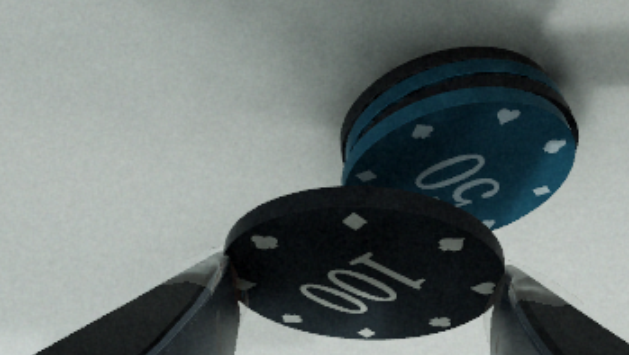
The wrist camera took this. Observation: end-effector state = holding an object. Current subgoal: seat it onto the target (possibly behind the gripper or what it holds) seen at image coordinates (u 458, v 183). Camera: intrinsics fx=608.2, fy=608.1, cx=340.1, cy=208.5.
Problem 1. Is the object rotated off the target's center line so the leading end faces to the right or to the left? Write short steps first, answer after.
Leading end at (362, 267)
10 mm back along its center line: (359, 334)
If it were straight, that would be at (373, 334)
The difference has a component of 13.1 px to the left
At about 7.61 px/mm, that's 13.1 / 7.61 = 1.7 mm
Its tail end leans asin(1.7 / 10) = 10° that way, so its leading end points to the right
Answer: Right

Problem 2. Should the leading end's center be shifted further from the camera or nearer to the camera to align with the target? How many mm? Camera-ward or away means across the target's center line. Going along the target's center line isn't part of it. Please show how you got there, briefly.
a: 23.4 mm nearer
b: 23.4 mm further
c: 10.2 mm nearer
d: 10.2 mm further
Leading end at (362, 267), target at (458, 183)
Gap along the axis ≈ 17.0 mm
Pushed straight on, it lands at (347, 170)
Its miss has a component of 37.1 px nearer to the camera
Scale that way ≈ 3.62 px/mm
Offset = 37.1 / 3.62 = 10.2 mm
Answer: d

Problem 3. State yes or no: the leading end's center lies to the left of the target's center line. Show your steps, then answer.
Leading end at (362, 267), target at (458, 183)
Gap along the axis ≈ 17.0 mm
Pushed straight on, it lands at (347, 170)
Its miss has a component of 105.6 px to the left
Scale that way ≈ 6.27 px/mm
Offset = 105.6 / 6.27 = 16.8 mm
Answer: Yes

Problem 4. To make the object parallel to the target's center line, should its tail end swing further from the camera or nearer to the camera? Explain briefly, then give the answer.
Leading end at (362, 267)
10 mm back along its center line: (359, 334)
If it were straight, that would be at (373, 334)
The difference has a component of 1.2 px nearer to the camera
At about 3.05 px/mm, that's 1.2 / 3.05 = 0.4 mm
Its tail end leans asin(0.4 / 10) = 2° that way, so its leading end points further from the camera
Answer: Further
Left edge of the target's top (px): (344, 209)
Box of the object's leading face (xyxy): [224, 185, 504, 323]
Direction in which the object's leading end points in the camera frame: [0.06, -0.83, 0.56]
